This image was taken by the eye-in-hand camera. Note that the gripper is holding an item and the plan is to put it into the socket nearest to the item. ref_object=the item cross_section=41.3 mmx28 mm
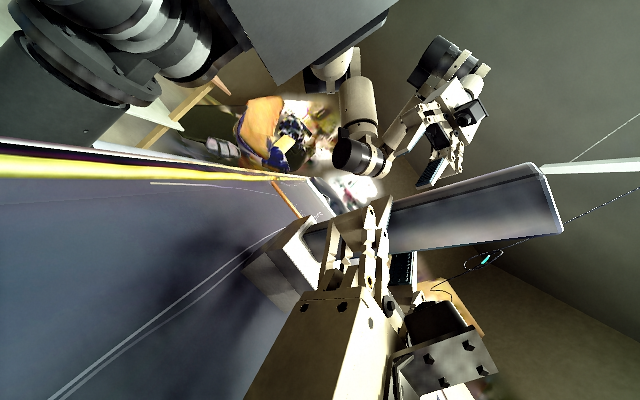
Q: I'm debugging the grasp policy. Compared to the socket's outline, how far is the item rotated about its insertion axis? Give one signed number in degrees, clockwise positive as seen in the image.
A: 7.2°

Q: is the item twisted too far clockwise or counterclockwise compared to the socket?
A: clockwise

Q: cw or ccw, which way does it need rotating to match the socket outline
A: ccw

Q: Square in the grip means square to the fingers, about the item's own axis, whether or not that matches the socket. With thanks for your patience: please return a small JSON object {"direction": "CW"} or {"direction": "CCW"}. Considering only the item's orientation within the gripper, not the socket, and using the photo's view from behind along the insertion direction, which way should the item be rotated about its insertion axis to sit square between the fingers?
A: {"direction": "CCW"}

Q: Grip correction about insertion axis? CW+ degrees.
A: -7.3°
